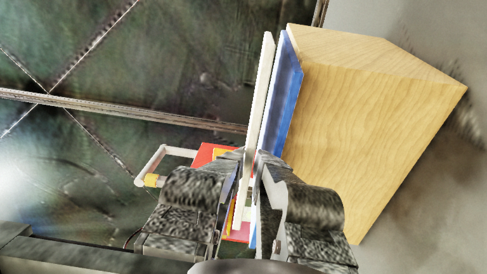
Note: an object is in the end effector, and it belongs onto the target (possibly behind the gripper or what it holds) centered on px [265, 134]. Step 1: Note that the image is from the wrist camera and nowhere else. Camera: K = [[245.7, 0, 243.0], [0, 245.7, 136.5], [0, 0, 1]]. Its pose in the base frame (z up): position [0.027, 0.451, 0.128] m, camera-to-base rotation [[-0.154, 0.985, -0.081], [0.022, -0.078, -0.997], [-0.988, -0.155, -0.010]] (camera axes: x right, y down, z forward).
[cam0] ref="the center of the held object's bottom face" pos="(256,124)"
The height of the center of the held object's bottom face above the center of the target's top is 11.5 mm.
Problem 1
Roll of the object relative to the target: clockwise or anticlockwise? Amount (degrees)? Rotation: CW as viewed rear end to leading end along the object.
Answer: 6° anticlockwise
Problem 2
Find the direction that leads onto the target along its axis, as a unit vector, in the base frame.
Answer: [0.00, 0.00, -1.00]
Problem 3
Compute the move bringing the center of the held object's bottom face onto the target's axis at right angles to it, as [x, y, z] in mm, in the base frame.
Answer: [3.4, -34.3, 0.0]
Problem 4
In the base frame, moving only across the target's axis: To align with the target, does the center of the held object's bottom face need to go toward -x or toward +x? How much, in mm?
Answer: 3 mm +x
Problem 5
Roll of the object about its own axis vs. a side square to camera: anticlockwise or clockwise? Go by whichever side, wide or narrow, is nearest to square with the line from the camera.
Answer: clockwise
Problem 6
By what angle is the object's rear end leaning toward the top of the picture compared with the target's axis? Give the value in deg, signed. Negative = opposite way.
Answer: 1
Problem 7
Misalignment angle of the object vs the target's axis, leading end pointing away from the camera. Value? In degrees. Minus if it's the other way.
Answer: -1
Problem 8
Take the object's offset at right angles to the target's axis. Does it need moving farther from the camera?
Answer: Yes.
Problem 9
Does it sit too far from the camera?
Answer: No.
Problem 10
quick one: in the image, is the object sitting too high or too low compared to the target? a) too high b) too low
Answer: a
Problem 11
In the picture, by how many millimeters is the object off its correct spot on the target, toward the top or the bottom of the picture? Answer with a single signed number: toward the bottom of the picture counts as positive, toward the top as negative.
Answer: -7 mm
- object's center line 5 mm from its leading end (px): (250,123)
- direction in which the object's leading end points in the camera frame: [0.99, 0.17, -0.01]
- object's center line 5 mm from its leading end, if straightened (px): (250,123)
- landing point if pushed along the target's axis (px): (270,127)
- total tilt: 1°
